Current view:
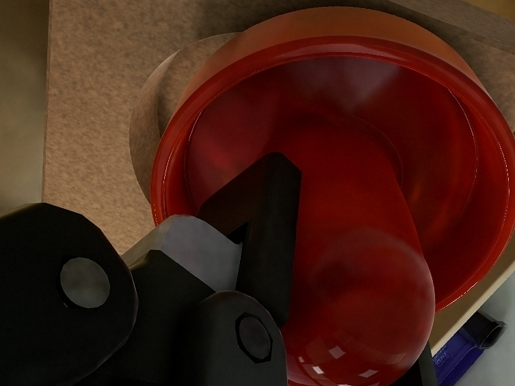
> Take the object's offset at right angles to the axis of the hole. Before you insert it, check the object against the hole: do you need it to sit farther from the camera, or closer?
Farther
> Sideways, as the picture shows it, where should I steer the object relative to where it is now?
Further left
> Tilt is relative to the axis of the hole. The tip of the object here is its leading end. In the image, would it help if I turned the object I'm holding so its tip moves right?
Yes
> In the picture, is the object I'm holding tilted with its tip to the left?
Yes
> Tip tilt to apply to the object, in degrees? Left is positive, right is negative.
-8°
